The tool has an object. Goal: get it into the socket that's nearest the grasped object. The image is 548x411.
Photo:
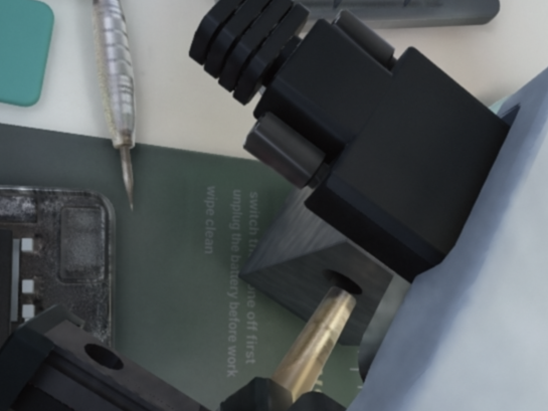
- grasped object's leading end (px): (343, 294)
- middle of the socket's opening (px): (341, 282)
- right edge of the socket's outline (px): (362, 293)
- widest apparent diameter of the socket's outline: 46 px
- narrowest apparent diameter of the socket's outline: 13 px
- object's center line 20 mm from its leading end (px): (311, 350)
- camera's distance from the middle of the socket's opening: 18.0 cm
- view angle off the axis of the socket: 73°
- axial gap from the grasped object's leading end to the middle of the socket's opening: 0.26 cm
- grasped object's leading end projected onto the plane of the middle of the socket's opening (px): (347, 287)
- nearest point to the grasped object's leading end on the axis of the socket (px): (337, 289)
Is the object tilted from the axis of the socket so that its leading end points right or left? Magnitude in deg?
1° right
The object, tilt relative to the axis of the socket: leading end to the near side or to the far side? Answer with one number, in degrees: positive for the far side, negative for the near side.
1
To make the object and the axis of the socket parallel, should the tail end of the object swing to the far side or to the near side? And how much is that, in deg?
1° to the far side
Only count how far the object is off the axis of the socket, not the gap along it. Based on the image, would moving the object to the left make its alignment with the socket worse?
No
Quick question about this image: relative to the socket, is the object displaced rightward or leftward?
It's displaced rightward.
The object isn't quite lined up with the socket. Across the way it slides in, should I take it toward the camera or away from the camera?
toward
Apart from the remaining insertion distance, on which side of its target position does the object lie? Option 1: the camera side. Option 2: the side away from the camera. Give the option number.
2
